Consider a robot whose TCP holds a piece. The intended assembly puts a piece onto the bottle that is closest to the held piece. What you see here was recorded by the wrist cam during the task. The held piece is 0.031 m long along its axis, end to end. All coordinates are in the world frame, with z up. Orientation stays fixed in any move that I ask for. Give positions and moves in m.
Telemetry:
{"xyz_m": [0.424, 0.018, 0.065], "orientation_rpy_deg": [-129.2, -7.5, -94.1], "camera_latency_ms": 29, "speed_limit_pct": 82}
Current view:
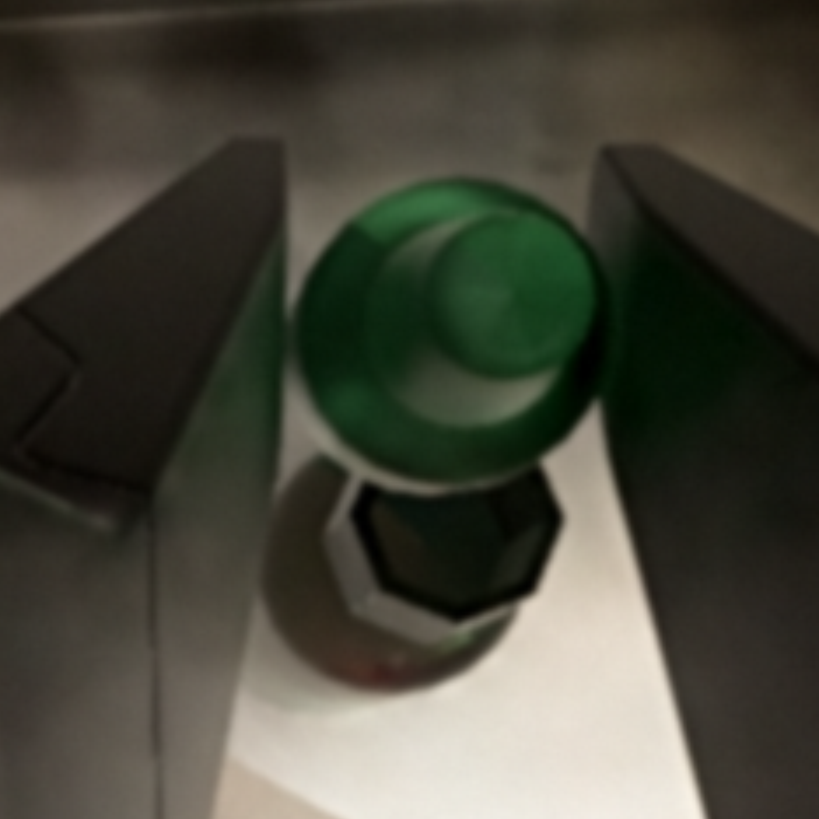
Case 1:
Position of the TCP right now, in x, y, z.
[0.424, 0.018, 0.065]
